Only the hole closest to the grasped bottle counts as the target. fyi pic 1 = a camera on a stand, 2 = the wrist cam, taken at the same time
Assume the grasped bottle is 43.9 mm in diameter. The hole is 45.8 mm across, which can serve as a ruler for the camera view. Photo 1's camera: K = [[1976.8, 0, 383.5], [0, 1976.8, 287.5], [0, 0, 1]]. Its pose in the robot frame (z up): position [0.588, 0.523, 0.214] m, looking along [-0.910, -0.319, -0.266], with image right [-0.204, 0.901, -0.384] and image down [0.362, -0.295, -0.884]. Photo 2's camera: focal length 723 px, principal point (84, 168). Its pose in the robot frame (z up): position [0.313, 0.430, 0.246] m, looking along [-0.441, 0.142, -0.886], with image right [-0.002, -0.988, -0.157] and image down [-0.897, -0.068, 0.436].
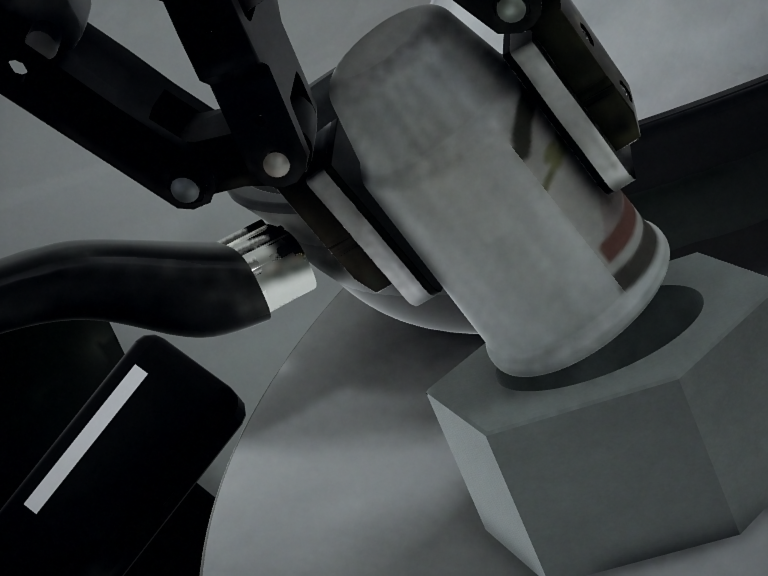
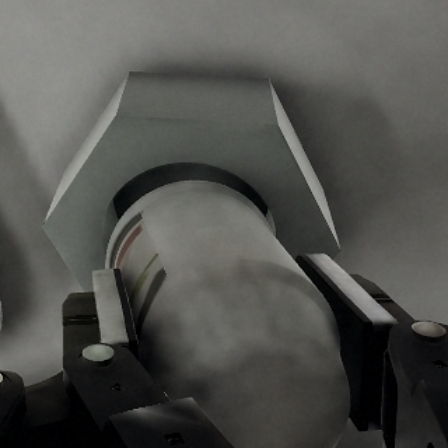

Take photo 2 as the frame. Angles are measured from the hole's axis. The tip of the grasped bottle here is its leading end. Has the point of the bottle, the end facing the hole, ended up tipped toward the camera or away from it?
Away from it
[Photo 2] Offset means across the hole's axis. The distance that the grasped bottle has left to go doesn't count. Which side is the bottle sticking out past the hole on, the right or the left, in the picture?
right
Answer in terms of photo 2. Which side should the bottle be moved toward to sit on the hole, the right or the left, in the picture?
left
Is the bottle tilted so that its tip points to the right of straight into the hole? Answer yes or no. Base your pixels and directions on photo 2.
no
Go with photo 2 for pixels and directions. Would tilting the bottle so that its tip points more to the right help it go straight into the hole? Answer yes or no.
yes
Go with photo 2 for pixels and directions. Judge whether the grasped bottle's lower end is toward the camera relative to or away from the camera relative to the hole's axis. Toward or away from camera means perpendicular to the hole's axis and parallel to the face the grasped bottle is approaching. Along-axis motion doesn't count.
Away
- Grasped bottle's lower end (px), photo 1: (581, 303)
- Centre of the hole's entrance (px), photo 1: (598, 336)
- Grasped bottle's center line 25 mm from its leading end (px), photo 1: (513, 215)
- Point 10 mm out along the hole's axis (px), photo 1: (581, 293)
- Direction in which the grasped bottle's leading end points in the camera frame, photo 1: [0.59, 0.71, 0.39]
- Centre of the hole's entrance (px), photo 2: (187, 240)
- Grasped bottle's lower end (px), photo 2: (190, 261)
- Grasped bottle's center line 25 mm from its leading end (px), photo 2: (210, 301)
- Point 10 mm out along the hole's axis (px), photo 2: (185, 260)
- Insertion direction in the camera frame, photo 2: [0.16, -0.44, 0.89]
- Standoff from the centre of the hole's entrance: 8 mm
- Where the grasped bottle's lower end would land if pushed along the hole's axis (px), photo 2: (190, 245)
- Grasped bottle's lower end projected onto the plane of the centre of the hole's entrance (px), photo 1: (594, 334)
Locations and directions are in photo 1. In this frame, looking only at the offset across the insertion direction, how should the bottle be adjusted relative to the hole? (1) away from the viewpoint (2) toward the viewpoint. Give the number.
2
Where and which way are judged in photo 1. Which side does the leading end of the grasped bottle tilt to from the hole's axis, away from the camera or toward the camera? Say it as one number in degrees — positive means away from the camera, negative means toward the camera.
9.7
